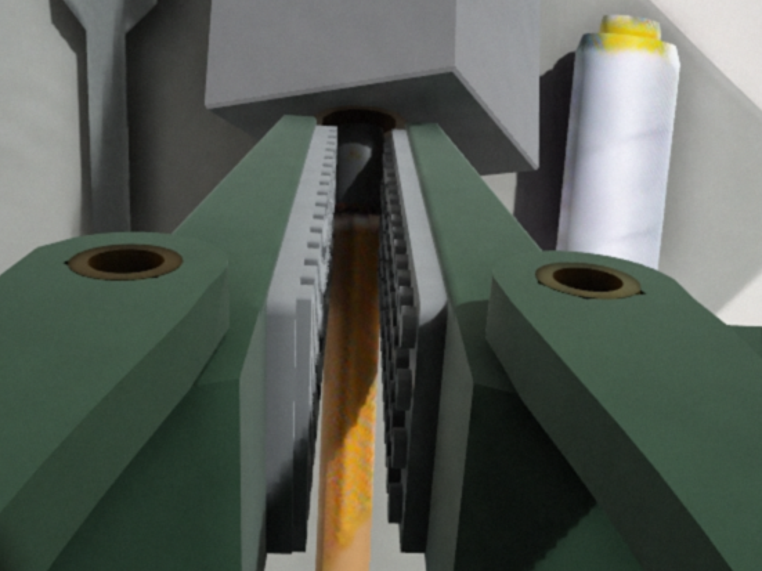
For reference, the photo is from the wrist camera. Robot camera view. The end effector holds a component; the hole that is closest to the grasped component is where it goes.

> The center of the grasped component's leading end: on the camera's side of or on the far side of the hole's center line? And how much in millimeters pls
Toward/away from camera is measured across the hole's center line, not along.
Camera's side, 1.7 mm
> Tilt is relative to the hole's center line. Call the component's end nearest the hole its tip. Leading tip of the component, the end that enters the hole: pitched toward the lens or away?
Toward the lens
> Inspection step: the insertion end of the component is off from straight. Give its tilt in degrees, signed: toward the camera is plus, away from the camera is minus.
9.6°
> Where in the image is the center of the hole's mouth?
[359, 123]
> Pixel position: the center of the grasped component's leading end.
[360, 127]
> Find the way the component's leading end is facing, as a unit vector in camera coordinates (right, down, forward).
[0.04, -1.00, -0.02]
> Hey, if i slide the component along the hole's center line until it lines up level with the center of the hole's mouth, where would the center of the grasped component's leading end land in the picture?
[360, 118]
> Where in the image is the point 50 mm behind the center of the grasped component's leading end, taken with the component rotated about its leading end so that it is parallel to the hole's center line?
[346, 472]
